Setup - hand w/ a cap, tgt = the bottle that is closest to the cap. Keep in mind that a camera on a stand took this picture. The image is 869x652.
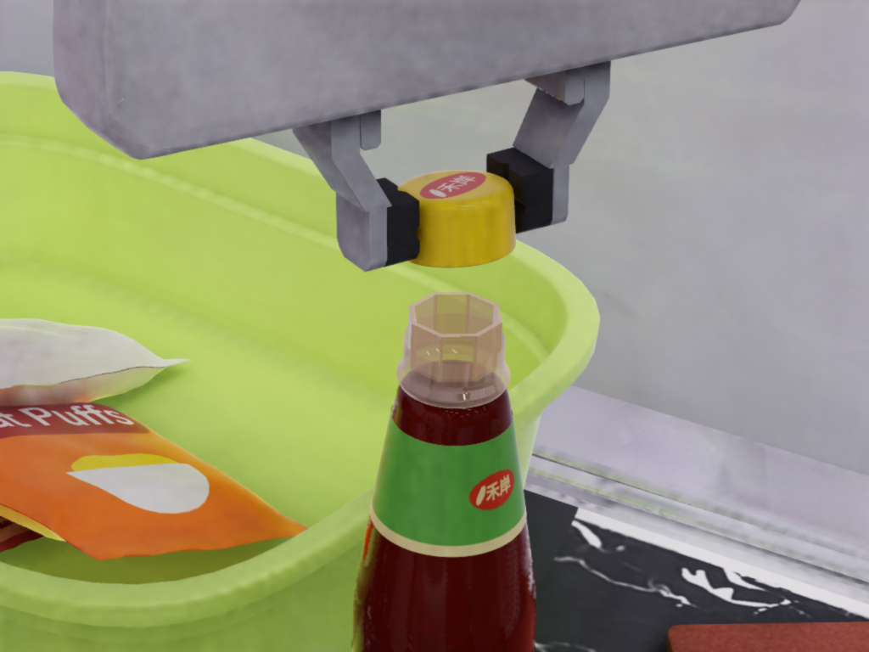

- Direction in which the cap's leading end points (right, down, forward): [0.05, 0.93, 0.36]
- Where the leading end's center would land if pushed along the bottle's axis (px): (453, 314)

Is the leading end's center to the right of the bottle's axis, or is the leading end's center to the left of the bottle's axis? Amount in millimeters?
Left, 0.3 mm

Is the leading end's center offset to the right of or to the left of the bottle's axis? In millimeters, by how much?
Left, 0.3 mm
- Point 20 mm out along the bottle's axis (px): (457, 246)

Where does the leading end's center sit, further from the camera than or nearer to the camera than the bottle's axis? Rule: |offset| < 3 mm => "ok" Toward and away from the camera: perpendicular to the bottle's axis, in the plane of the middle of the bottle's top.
ok
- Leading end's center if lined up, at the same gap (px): (457, 247)

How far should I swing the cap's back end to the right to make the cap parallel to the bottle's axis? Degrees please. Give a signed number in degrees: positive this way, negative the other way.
5

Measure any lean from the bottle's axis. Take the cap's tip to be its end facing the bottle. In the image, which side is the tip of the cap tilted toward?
Right

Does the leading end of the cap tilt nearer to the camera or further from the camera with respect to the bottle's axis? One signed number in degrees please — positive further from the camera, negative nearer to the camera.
-8

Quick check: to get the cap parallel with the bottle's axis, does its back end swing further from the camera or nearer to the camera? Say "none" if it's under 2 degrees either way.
Nearer
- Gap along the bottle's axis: 19.7 mm
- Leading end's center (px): (456, 247)
